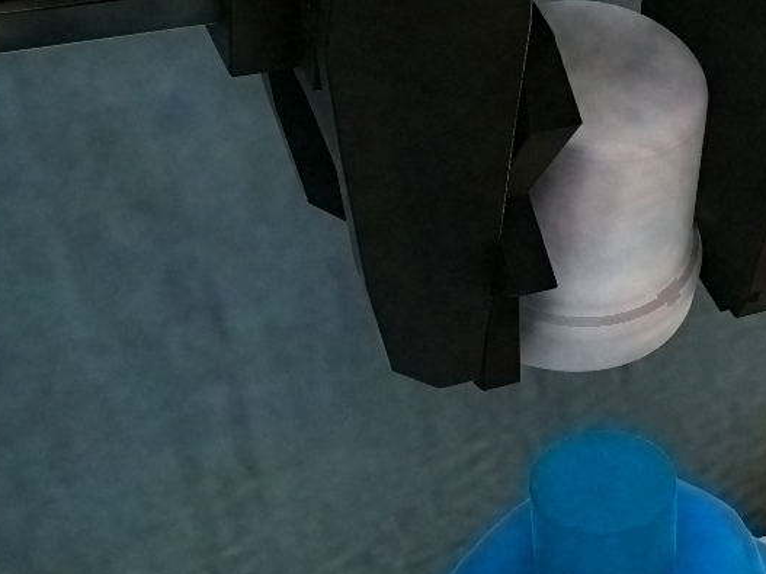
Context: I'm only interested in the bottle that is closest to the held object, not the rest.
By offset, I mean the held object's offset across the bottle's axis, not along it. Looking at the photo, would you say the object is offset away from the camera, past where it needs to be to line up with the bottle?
No

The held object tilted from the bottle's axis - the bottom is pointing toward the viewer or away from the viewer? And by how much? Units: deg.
10 degrees away

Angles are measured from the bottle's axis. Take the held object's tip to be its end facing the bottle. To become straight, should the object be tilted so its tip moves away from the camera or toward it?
It should be tilted so its tip moves toward the camera.

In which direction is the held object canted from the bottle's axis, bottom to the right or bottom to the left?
Left

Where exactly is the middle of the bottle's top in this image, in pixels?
(602, 478)

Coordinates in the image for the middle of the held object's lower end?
(560, 269)

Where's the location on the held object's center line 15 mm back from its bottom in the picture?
(582, 152)

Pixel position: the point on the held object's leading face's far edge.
(561, 174)

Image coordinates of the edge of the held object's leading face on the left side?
(424, 259)

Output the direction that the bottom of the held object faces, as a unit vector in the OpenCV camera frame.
[-0.21, 0.58, 0.78]

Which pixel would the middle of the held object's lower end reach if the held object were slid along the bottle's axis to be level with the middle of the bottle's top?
(571, 484)
